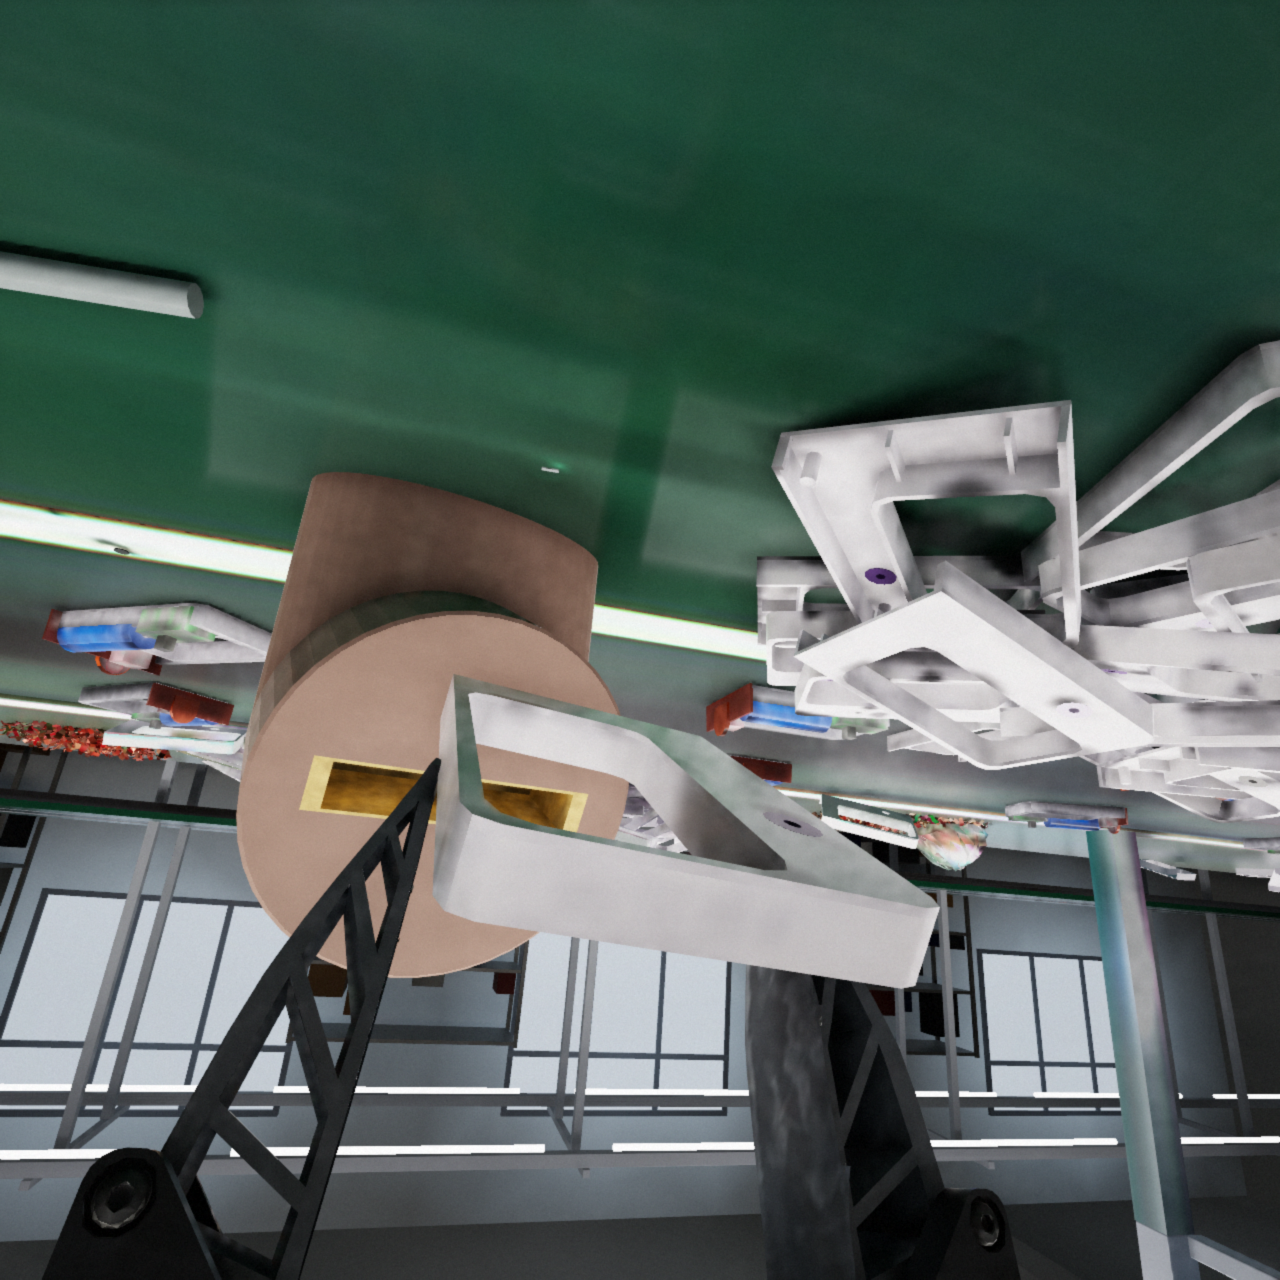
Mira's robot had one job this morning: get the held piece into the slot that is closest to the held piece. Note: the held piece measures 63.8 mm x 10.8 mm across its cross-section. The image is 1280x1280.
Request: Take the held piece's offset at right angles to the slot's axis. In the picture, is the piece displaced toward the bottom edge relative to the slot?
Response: No
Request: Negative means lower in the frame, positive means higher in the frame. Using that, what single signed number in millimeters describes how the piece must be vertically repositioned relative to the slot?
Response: -23.6 mm
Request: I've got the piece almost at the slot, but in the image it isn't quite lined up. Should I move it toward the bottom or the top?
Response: bottom
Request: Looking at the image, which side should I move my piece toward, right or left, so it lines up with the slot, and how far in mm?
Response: Left, 25.4 mm
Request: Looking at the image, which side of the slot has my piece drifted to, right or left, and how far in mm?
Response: Right, 25.4 mm
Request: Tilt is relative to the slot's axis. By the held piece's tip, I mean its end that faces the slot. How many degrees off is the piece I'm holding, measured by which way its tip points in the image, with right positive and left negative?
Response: 11.4°
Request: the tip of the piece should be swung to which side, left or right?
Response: left
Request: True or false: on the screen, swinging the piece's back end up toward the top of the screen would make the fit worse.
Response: True
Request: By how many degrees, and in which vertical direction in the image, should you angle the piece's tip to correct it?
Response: 5.7° up
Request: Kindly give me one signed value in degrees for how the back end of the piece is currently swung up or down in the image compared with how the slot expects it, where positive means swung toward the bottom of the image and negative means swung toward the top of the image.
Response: -5.7°
